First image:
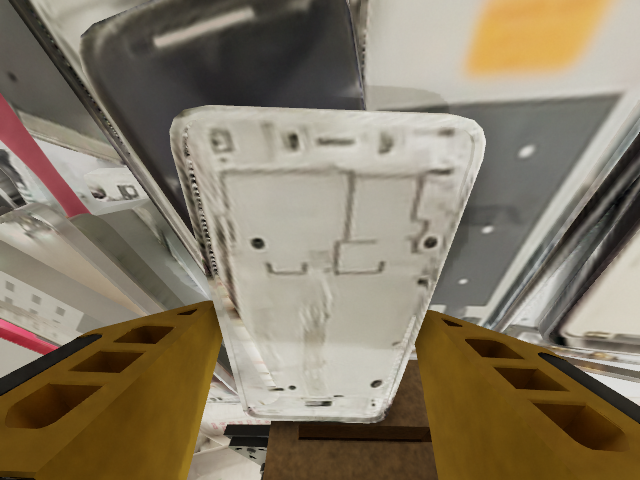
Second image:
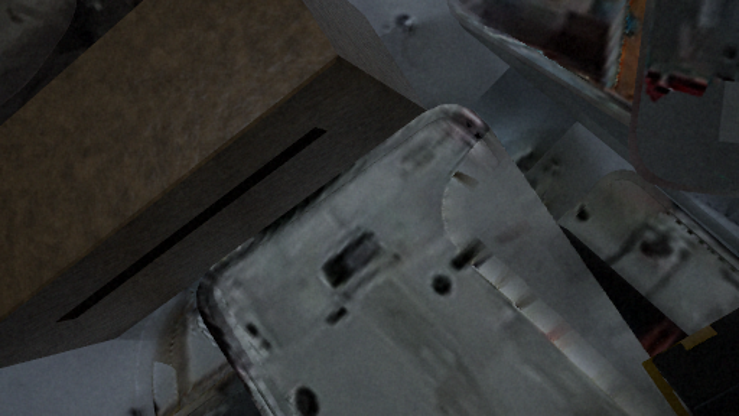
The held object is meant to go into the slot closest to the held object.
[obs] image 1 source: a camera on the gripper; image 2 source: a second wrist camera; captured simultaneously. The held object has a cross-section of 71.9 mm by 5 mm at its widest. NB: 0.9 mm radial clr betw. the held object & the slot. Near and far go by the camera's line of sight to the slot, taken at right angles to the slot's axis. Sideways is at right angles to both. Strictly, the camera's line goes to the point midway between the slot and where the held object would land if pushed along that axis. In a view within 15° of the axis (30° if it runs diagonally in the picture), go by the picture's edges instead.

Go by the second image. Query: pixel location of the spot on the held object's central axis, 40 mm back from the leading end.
[426, 358]
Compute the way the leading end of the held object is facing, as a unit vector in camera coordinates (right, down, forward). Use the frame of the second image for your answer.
[-0.55, -0.83, 0.09]
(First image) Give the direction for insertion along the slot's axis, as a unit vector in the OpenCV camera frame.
[-0.04, 0.80, 0.60]
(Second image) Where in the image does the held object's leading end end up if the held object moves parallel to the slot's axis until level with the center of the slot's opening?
[294, 157]
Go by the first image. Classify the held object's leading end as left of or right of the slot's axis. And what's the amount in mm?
left, 27.4 mm
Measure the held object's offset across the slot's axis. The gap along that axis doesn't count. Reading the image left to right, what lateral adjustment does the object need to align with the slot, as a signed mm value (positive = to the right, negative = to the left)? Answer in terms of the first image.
+27.4 mm
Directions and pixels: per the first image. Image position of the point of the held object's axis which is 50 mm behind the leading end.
[317, 359]
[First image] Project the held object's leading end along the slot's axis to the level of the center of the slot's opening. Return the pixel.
[315, 422]
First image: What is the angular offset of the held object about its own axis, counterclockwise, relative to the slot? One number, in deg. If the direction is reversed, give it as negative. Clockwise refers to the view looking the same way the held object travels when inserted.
0
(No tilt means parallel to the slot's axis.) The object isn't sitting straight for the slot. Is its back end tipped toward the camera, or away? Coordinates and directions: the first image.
Away
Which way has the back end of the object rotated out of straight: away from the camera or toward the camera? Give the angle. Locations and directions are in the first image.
Away from the camera, 5°
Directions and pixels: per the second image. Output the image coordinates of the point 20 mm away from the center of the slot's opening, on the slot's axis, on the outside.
[231, 312]
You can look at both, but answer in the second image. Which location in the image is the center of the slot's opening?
[185, 230]
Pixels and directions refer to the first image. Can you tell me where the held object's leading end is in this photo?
[315, 416]
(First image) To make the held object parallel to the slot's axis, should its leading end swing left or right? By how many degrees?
left, 2 degrees
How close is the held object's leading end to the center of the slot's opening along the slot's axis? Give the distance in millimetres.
8.7 mm
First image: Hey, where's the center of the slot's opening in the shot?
[366, 433]
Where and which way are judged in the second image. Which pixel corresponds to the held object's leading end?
[316, 192]
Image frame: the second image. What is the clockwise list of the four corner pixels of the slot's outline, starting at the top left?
[54, 322], [315, 126], [327, 130], [76, 318]
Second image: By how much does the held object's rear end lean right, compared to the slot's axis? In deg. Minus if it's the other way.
2
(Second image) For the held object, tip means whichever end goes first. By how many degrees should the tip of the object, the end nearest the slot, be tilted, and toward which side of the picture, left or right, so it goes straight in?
2° to the right
